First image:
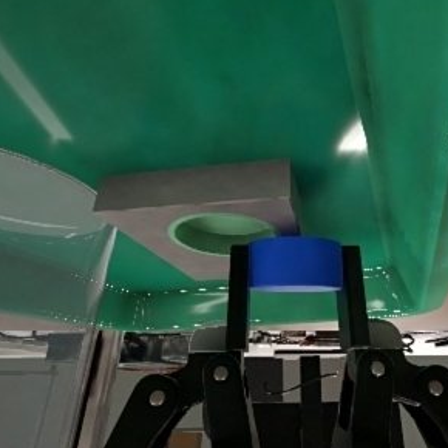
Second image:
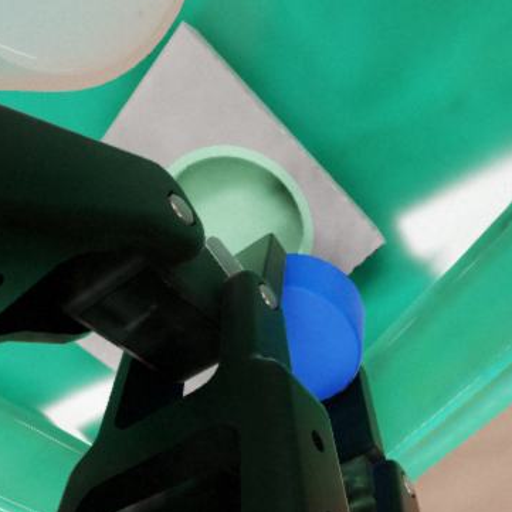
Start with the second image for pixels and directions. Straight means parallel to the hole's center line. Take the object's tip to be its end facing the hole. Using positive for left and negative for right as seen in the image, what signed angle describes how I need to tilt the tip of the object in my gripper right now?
7°

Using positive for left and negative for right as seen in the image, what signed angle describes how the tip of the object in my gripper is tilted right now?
-7°

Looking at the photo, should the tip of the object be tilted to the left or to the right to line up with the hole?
To the left.

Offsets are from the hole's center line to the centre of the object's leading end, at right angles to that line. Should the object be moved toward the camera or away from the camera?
toward the camera

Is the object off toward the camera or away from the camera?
away from the camera

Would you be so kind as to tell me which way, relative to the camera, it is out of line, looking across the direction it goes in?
Away from the camera

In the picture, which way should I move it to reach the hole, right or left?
left

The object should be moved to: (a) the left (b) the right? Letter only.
a

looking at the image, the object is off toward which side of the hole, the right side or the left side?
the right side

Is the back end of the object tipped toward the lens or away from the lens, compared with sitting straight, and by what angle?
Away from the lens, 8°

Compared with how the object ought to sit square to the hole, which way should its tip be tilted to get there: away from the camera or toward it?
Away from the camera
